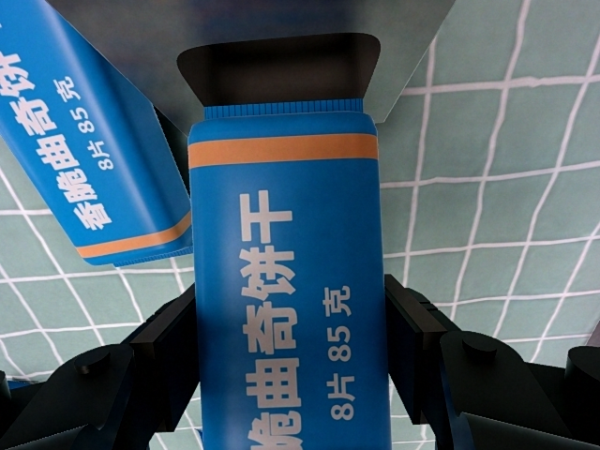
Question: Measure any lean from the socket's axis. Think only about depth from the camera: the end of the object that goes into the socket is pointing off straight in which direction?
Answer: Toward the camera
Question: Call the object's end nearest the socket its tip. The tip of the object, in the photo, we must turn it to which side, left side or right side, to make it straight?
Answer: left
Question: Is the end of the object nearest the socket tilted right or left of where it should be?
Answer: right
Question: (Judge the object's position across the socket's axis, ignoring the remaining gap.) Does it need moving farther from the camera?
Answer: No.
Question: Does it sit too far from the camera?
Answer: Yes.
